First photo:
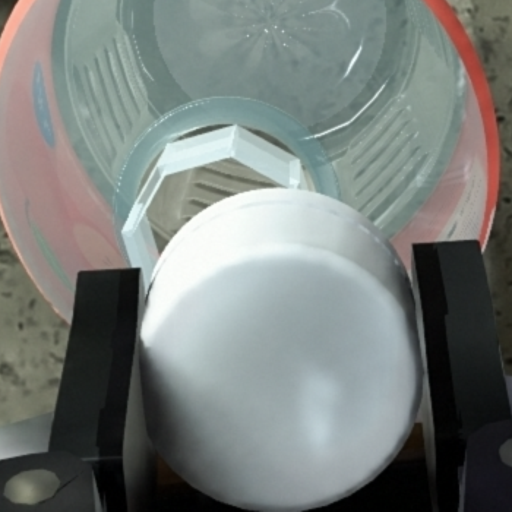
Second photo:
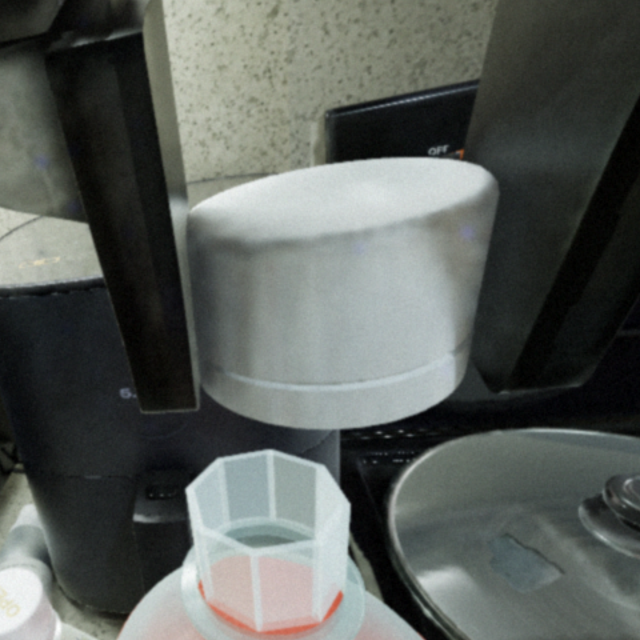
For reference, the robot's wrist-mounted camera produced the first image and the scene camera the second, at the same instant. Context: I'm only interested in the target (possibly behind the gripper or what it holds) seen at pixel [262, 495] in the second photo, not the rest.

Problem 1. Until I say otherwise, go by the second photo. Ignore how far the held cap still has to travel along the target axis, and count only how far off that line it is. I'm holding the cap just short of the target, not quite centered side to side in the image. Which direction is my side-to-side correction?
Leftward.
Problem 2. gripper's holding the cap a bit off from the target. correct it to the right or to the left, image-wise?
to the left
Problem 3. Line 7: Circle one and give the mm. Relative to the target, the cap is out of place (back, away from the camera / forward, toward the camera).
Forward, toward the camera, 2.5 mm
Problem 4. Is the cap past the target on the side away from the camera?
No
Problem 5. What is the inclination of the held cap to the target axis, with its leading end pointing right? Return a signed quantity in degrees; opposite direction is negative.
1
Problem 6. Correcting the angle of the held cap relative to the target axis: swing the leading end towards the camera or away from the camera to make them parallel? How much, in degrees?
Towards, 4°
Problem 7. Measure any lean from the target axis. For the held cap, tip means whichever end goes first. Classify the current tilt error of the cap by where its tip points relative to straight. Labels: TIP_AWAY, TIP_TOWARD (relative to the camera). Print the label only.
TIP_AWAY
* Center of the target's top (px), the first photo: [221, 243]
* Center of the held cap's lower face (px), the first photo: [280, 316]
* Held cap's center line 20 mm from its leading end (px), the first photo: [275, 381]
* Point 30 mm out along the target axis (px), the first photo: [210, 303]
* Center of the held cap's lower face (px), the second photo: [318, 357]
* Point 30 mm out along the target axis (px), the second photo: [253, 324]
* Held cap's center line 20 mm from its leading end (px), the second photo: [318, 194]
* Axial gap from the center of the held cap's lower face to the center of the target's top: 0.0259 m
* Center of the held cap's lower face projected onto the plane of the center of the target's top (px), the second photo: [316, 508]
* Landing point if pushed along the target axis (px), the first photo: [282, 263]
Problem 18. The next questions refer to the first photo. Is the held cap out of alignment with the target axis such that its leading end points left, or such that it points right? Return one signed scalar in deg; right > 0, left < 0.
1
